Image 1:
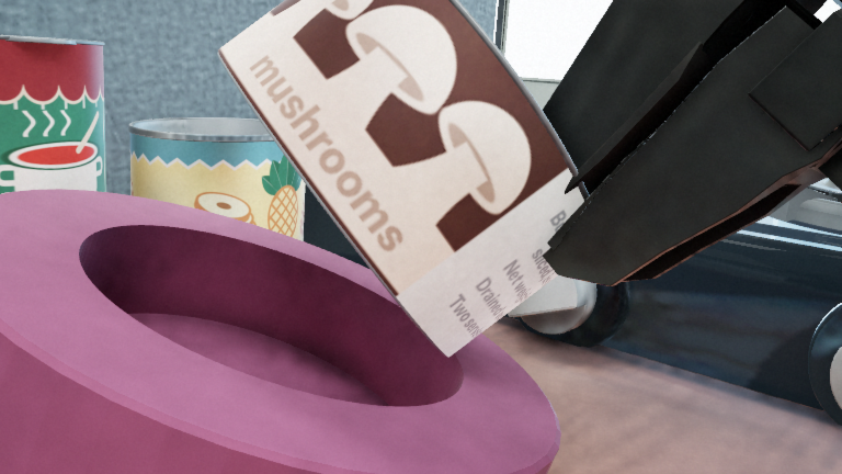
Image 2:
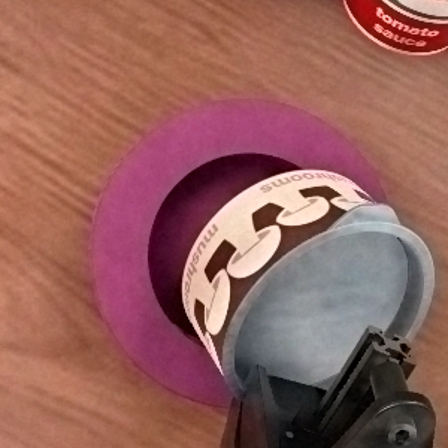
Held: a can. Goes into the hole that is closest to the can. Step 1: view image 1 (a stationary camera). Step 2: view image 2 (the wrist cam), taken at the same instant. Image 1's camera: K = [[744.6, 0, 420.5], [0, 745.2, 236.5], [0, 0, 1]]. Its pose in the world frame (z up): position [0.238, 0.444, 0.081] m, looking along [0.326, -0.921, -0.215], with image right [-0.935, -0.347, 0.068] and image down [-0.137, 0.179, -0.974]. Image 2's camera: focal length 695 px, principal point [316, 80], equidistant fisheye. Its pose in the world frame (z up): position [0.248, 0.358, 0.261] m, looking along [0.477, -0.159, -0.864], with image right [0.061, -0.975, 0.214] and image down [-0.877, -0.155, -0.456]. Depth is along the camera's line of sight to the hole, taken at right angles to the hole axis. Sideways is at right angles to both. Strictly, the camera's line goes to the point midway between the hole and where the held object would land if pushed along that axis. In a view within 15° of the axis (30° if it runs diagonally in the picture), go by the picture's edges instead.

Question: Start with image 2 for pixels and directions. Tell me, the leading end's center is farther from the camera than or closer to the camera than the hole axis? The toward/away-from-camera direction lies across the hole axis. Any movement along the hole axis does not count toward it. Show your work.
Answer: Image 2: leading end at [282, 263], hole at [251, 256]
Image 1: leading end at [334, 208], hole at [284, 303]
Let g be the gap along the axis, d the offset away from image 2's camera, and s the offset downward in image 2
s ≈ -0.6 mm
In image 2 it looks 9.5 mm out along the axis: 0.25 g + 0.97 d = 9.5
In image 1 it looks 18.6 mm out along the axis: 0.95 g + 0.25 d - 0.17 s = 18.6
Solving: g = 18.1 mm, d = 5.1 mm
Answer: farther
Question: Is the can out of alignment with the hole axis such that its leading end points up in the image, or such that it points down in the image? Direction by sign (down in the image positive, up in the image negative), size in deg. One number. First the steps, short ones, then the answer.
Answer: Leading end at [282, 263]
30 mm back along its center line: [333, 322]
If it were straight, that would be at [314, 273]
The difference has a component of 42.9 px down in the image
At about 3.7 px/mm, that's 42.9 / 3.7 = 11.6 mm
Its back end leans asin(11.6 / 30) = 23° that way, so its leading end points up in the image
Answer: -23
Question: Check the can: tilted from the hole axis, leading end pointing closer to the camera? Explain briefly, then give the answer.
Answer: Leading end at [282, 263]
30 mm back along its center line: [333, 322]
If it were straight, that would be at [314, 273]
The difference has a component of 38.0 px farther from the camera
At about 3.49 px/mm, that's 38.0 / 3.49 = 10.9 mm
Its back end leans asin(10.9 / 30) = 21° that way, so its leading end points closer to the camera
Answer: yes
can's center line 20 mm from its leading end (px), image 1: [424, 141]
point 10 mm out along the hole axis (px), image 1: [304, 251]
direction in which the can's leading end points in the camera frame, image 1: [-0.79, 0.61, -0.03]
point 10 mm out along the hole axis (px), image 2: [259, 258]
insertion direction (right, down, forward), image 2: [-0.33, 0.17, 0.93]
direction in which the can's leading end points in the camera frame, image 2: [-0.50, -0.34, 0.80]
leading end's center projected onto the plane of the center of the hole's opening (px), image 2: [266, 259]
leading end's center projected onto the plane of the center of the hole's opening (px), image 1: [298, 300]
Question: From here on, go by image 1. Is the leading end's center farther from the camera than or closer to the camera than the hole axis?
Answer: farther
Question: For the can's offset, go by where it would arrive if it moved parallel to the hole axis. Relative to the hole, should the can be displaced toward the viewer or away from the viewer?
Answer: Toward the viewer
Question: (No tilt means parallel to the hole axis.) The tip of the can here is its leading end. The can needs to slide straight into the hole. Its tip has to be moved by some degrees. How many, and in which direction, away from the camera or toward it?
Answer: 7 degrees, away from the camera.
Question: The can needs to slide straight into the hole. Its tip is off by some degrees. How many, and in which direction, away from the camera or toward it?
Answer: 7 degrees, toward the camera.
